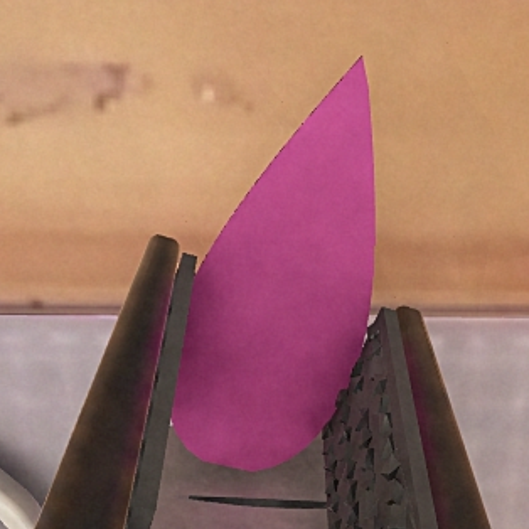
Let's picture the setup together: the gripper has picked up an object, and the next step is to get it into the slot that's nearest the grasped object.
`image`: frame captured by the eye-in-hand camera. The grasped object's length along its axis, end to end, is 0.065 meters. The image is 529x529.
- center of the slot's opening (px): x=276, y=503
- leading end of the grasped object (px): x=227, y=465
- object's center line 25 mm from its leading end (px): x=269, y=338
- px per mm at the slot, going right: 6.5
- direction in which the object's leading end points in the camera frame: [-0.28, 0.75, 0.60]
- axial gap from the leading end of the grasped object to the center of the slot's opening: 2.6 mm
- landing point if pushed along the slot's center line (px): x=227, y=478
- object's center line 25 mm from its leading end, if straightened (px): x=232, y=327
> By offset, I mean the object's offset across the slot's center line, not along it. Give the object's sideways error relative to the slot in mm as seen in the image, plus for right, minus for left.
-8.0 mm
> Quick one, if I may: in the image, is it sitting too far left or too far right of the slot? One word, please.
left
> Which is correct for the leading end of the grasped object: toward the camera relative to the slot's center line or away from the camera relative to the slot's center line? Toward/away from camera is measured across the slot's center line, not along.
away
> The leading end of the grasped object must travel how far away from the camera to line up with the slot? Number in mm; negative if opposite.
-5.5
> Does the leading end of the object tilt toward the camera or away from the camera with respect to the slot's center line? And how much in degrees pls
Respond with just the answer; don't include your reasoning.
away, 3°
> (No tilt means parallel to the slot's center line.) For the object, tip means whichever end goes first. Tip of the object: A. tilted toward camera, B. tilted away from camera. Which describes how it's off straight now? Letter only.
B
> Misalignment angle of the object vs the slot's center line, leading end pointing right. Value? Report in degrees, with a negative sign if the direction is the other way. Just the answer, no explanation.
-12
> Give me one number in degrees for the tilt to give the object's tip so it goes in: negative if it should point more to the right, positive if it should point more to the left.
-12°
